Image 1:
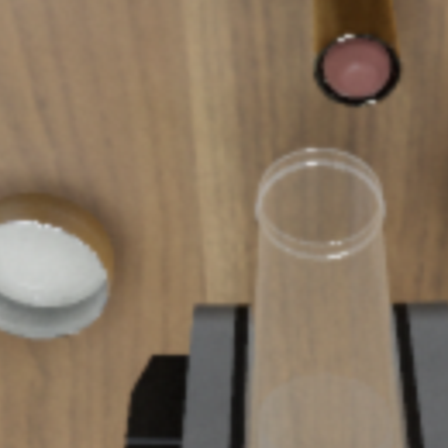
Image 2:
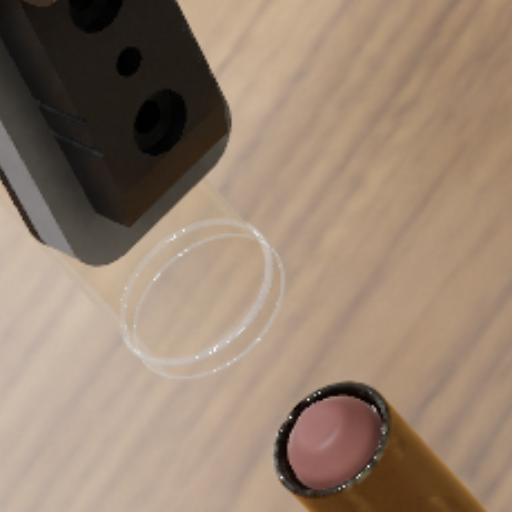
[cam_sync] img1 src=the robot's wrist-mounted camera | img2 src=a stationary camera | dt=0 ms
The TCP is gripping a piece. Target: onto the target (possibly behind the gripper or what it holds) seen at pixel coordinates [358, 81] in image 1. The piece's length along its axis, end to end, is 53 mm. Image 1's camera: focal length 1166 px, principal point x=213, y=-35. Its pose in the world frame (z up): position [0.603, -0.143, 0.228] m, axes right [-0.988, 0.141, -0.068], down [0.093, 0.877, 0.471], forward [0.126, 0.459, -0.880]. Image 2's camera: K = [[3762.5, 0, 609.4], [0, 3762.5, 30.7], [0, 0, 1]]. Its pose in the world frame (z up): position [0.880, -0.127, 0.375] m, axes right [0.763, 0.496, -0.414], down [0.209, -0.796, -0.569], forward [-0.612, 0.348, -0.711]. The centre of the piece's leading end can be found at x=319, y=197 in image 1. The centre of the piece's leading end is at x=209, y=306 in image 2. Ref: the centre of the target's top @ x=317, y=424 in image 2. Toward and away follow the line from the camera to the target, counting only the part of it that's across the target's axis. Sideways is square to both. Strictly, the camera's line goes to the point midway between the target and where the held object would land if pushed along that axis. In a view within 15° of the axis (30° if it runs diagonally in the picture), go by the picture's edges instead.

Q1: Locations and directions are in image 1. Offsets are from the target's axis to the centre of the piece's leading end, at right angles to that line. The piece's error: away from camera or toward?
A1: Toward the camera.
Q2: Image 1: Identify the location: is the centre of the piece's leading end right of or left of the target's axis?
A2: left
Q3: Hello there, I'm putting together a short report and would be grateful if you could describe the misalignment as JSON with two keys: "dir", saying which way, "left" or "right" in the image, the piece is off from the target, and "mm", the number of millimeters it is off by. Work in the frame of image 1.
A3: {"dir": "left", "mm": 6.8}
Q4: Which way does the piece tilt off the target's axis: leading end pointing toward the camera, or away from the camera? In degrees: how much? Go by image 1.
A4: toward, 1 degree
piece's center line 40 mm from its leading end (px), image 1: x=325, y=427
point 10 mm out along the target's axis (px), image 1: x=360, y=115
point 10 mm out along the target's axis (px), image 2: x=275, y=379
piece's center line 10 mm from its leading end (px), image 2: x=162, y=254
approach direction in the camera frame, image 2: [0.41, 0.57, 0.71]
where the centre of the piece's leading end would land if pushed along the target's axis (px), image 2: x=350, y=455
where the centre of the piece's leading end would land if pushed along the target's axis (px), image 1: x=317, y=74
